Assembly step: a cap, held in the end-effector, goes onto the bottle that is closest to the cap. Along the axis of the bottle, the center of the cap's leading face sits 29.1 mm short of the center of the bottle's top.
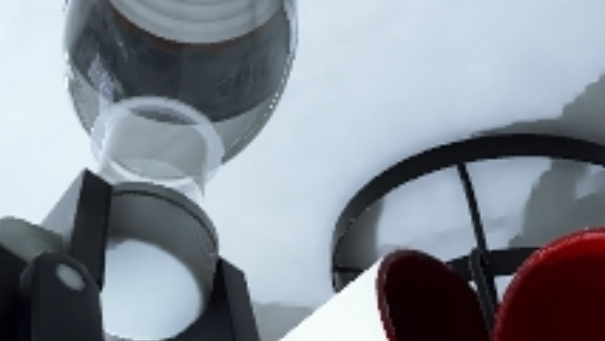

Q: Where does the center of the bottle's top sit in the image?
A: (155, 151)
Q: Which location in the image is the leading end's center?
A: (146, 238)
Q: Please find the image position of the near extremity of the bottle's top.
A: (165, 102)
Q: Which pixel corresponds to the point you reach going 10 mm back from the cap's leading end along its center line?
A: (136, 273)
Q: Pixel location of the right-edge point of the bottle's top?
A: (222, 164)
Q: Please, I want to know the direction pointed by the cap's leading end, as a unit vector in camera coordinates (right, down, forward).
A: [0.19, -0.52, 0.83]
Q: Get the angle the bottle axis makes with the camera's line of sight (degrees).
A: 46
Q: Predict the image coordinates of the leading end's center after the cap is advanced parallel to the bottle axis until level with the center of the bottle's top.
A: (164, 140)
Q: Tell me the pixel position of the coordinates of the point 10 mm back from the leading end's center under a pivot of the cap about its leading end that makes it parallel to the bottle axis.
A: (138, 278)
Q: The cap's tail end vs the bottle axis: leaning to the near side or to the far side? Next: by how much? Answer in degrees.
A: 7° to the near side
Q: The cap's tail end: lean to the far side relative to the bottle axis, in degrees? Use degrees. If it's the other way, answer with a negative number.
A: -7
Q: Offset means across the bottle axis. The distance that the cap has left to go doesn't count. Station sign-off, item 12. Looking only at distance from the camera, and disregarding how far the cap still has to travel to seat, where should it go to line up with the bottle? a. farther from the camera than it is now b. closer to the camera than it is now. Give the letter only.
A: a
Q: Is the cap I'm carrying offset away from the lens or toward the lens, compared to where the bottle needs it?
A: It's offset toward the lens.
